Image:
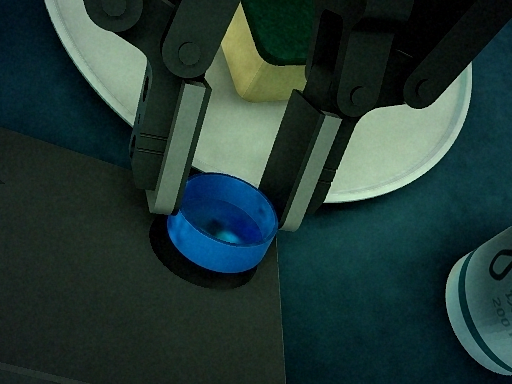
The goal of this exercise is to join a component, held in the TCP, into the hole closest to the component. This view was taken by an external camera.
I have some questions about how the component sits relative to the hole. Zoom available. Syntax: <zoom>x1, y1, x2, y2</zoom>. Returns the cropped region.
<zoom>50, 110, 300, 360</zoom>
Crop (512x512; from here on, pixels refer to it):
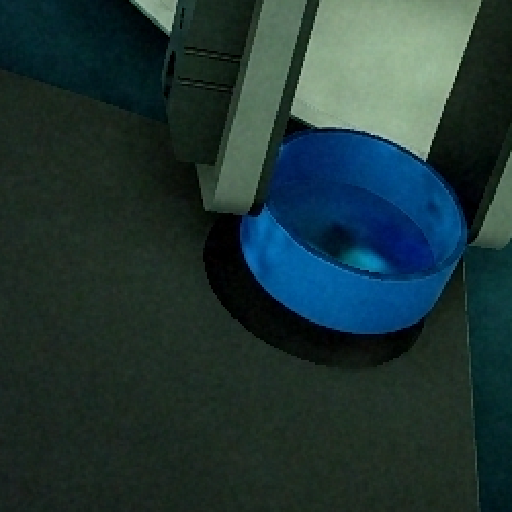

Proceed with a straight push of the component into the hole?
No. Tilt the component's rear end 5° to the far side, pivoting on its leading end. Shift the component 1.6 mm left and 4.3 mm to the near side. Then guide it straight in.

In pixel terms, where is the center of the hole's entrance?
(317, 278)

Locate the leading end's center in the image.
(342, 252)

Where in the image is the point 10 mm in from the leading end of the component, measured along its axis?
(364, 202)

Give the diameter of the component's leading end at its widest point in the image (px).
212

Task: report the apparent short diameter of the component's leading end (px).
141

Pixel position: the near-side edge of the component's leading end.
(309, 321)

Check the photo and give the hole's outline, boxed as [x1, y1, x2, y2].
[203, 201, 424, 368]

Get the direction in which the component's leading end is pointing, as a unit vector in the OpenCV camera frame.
[-0.35, 0.73, 0.59]

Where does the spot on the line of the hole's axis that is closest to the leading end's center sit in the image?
(324, 264)

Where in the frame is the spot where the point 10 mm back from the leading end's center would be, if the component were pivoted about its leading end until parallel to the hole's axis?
(368, 200)

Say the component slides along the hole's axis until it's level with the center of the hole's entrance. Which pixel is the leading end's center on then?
(335, 266)

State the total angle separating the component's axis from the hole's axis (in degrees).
5
